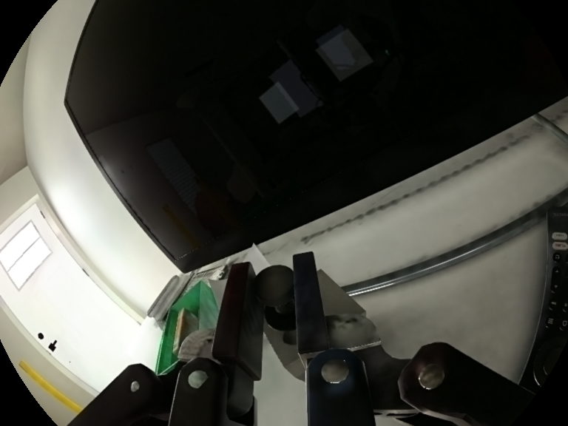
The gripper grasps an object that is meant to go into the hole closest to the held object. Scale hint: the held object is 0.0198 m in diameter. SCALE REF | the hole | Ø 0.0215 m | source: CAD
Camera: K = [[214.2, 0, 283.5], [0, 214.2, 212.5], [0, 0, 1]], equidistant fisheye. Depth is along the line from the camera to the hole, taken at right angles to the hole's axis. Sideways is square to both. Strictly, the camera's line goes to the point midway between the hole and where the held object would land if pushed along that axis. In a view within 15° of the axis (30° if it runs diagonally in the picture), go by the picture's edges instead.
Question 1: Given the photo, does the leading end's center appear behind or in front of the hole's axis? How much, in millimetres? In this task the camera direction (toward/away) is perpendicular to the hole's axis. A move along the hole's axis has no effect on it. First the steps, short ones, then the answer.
Leading end at (288, 312), hole at (295, 326)
Gap along the axis ≈ 26.4 mm
Pushed straight in, it lands at (301, 336)
Its miss has a component of 10.7 px toward the viewer
Scale that way ≈ 1.63 px/mm
Offset = 10.7 / 1.63 = 6.6 mm
So: 6.6 mm in front

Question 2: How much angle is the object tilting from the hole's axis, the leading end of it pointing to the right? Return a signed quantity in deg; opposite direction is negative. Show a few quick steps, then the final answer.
Leading end at (288, 312)
20 mm back along its center line: (274, 284)
If it were straight, that would be at (274, 284)
The difference has a component of 0.8 px to the right
At about 2.82 px/mm, that's 0.8 / 2.82 = 0.3 mm
Its back end leans asin(0.3 / 20) = 1° that way, so its leading end points to the left
So: -1

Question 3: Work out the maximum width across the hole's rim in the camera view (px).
41

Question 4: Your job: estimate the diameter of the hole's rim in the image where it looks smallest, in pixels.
34

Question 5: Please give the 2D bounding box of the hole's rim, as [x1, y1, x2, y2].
[276, 309, 315, 344]

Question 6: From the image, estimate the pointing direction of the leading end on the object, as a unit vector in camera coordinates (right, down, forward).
[0.25, 0.82, 0.52]

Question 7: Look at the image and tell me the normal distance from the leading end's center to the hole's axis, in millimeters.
6.6
